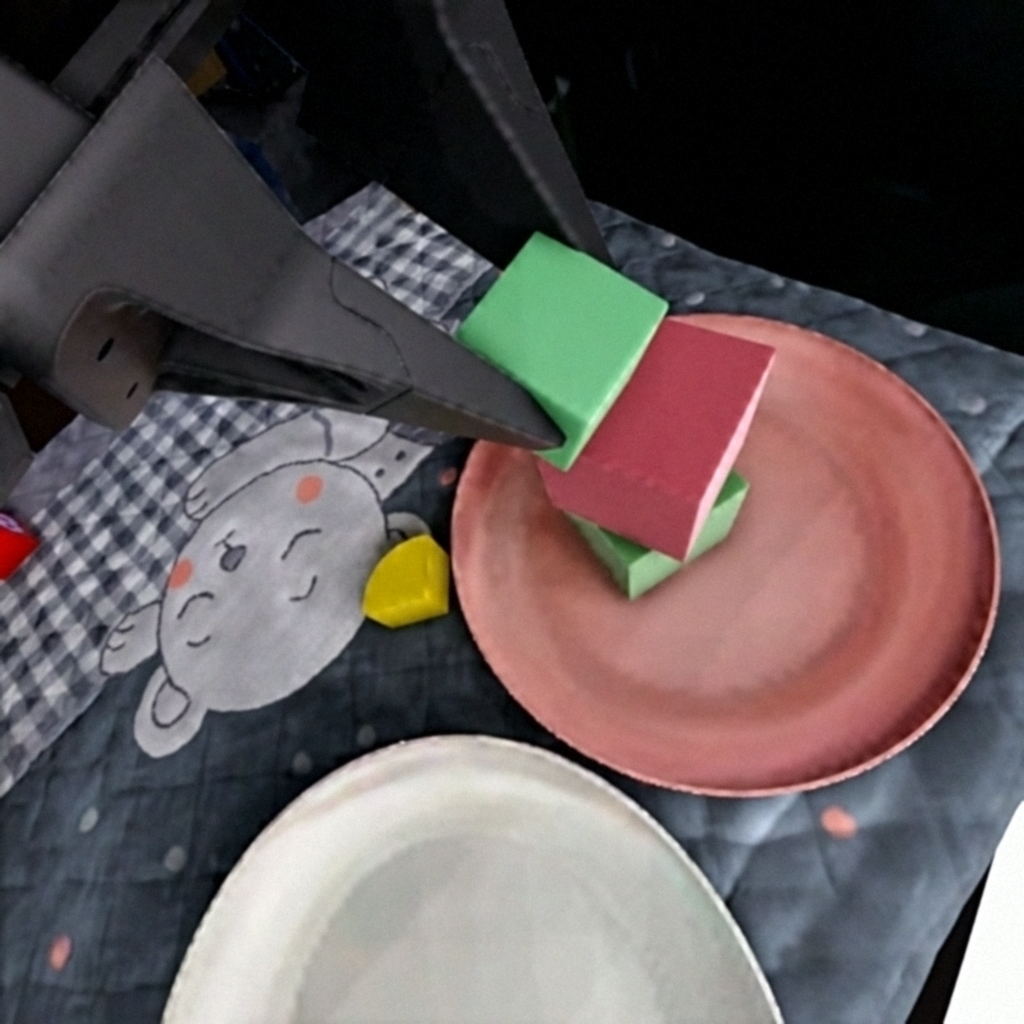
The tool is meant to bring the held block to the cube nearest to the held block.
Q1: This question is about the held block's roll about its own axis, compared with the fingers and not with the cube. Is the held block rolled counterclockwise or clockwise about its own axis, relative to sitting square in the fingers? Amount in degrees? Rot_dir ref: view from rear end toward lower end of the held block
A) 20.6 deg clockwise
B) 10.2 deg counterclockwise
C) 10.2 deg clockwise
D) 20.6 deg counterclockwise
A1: C
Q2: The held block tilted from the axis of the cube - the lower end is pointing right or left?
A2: Left
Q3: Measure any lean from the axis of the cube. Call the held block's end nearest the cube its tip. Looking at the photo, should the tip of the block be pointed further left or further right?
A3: It should be pointed further right.
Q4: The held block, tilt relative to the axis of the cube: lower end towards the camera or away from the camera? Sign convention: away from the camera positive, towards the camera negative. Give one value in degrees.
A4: 11.3
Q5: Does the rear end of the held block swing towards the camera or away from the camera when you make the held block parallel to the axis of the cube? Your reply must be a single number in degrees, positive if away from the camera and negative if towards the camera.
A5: 11.3
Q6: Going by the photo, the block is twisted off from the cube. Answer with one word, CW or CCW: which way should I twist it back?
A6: CCW
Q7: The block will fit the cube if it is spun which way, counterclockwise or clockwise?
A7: counterclockwise
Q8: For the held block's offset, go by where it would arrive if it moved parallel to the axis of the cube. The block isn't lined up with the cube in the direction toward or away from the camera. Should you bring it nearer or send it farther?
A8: Farther
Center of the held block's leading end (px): (546, 391)
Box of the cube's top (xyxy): [524, 300, 779, 501]
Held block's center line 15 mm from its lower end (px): (553, 358)
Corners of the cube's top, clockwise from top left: (606, 300), (779, 345), (701, 501), (524, 432)
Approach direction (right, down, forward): [0.21, 0.40, 0.89]
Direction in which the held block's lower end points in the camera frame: [-0.04, 0.23, 0.97]
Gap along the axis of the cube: 20.8 mm
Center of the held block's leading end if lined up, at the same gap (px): (651, 335)
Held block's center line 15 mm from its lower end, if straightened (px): (535, 348)
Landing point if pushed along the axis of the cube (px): (558, 438)
